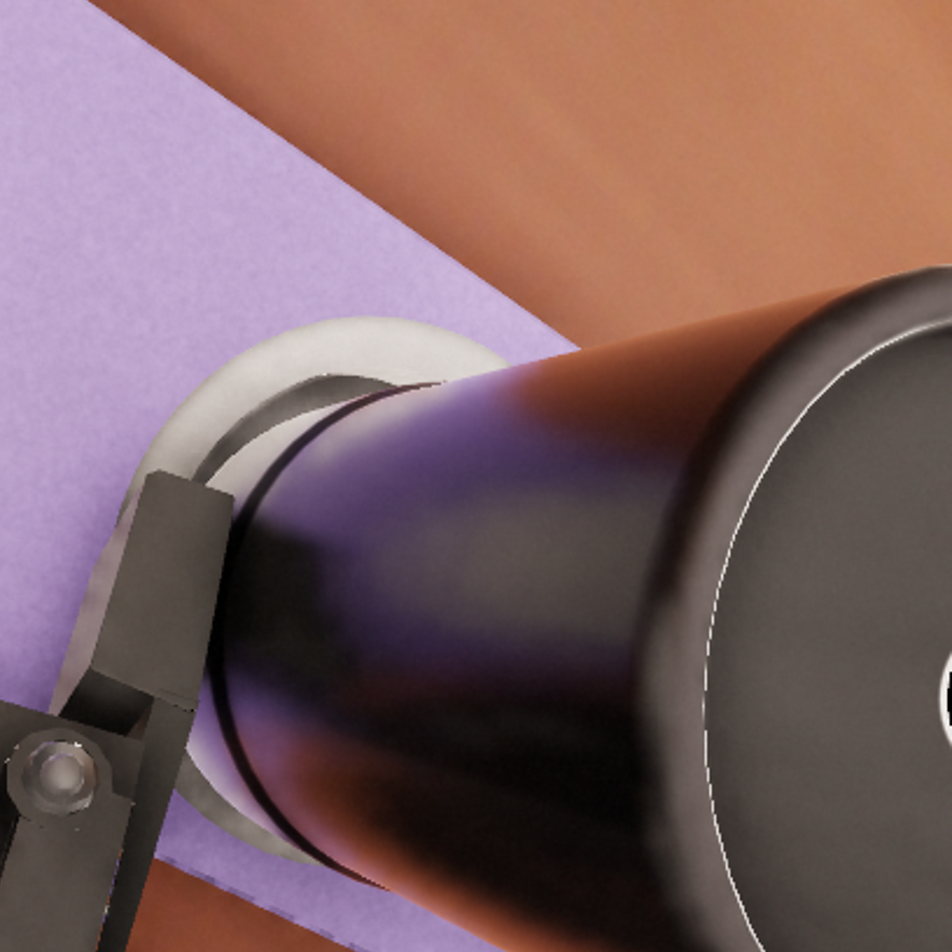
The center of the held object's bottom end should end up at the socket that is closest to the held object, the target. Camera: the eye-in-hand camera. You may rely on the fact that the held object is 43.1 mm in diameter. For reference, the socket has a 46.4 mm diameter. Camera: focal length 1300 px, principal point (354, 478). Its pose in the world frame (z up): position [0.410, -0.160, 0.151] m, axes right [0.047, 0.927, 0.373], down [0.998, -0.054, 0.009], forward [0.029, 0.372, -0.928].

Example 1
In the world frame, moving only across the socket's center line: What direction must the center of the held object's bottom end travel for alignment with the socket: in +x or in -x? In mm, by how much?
-x, 2.3 mm

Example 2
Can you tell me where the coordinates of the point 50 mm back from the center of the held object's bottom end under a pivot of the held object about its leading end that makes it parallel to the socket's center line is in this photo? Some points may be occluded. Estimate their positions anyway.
(684, 717)

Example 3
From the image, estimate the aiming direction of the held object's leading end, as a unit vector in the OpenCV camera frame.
[-0.38, 0.06, 0.92]

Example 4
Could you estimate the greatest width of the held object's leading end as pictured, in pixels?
446 px

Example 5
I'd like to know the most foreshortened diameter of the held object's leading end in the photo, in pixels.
407 px

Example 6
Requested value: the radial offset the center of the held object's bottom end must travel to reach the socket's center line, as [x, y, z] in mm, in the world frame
[-2.3, 3.9, 0.0]

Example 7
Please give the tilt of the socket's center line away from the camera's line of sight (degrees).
24°

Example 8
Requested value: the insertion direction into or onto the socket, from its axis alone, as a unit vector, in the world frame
[0.00, 0.00, -1.00]

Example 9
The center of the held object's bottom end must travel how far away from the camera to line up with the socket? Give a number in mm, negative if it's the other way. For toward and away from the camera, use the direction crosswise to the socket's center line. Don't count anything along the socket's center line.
3.0

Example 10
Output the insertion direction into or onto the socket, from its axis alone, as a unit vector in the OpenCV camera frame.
[-0.37, -0.01, 0.93]

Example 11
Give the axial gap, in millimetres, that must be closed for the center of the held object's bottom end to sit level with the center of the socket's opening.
6.8 mm

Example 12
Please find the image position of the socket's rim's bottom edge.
(323, 813)

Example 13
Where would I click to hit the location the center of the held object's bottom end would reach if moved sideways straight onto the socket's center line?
(407, 598)

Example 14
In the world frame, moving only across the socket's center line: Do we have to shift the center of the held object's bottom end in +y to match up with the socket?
Yes

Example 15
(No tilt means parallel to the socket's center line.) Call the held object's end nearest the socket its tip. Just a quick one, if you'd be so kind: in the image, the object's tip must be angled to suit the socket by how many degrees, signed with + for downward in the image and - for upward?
-4°

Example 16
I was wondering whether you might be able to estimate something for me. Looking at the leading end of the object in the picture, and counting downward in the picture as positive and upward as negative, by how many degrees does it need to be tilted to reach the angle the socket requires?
-4°

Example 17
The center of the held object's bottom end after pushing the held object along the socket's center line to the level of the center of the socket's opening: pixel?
(346, 617)

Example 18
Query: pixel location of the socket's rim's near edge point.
(167, 535)

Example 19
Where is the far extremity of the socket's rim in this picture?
(567, 642)

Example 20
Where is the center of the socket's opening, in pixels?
(380, 591)

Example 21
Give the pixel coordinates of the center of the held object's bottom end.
(371, 625)
